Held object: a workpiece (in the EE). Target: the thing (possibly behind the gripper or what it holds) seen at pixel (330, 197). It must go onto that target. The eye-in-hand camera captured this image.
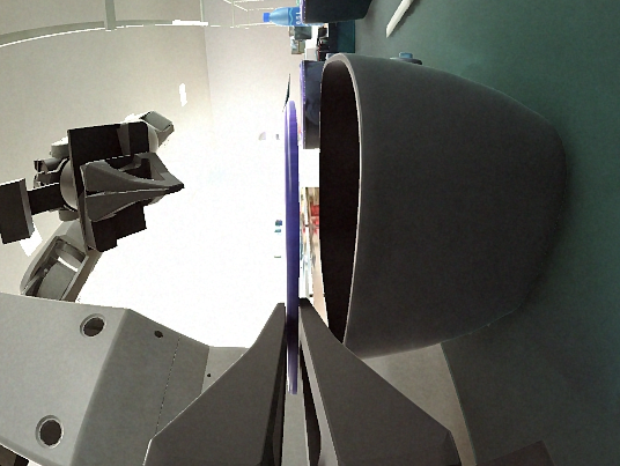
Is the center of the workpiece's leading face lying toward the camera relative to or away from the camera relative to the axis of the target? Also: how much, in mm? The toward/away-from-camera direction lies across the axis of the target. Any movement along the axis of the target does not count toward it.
Can't tell exactly from this view: probably between 4 mm toward and 16 mm away. A closer look or another angle would help.
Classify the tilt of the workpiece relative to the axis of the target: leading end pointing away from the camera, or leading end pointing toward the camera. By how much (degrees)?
Away, 1 degree
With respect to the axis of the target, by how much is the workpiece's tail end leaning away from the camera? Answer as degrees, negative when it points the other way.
-1
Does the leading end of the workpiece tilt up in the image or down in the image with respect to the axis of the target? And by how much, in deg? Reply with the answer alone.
Down, 1 degree
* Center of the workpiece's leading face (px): (295, 239)
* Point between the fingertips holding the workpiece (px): (292, 312)
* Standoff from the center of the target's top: 18 mm
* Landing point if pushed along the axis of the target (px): (329, 238)
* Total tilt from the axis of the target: 1 degree
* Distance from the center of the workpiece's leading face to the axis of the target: 23 mm
